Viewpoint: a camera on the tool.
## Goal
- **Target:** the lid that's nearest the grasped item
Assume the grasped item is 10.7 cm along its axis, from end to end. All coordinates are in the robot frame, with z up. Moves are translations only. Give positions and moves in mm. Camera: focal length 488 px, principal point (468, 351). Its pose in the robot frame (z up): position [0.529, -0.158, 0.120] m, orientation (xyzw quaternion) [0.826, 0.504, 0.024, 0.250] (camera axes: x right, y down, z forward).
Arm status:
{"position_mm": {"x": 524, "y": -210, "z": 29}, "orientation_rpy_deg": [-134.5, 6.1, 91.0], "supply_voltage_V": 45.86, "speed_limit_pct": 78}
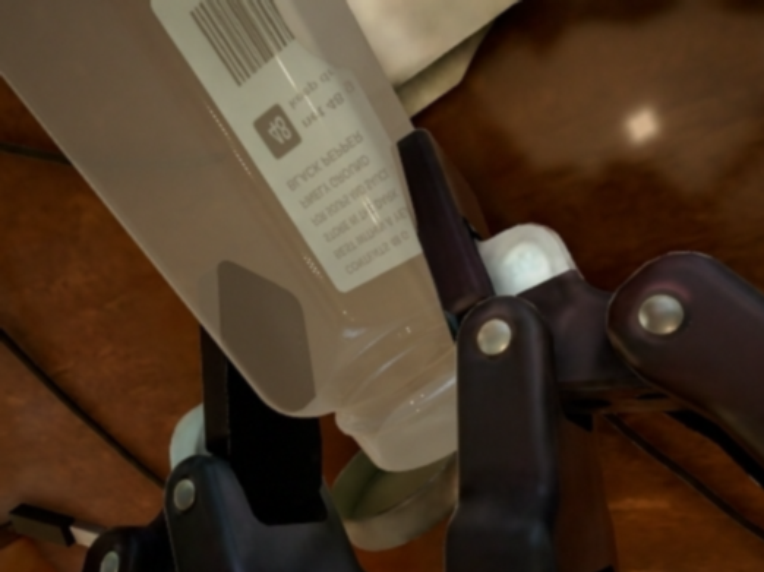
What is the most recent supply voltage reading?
45.86 V
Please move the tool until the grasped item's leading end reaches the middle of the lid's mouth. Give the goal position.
{"x": 536, "y": -234, "z": 19}
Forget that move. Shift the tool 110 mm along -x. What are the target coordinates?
{"x": 414, "y": -210, "z": 29}
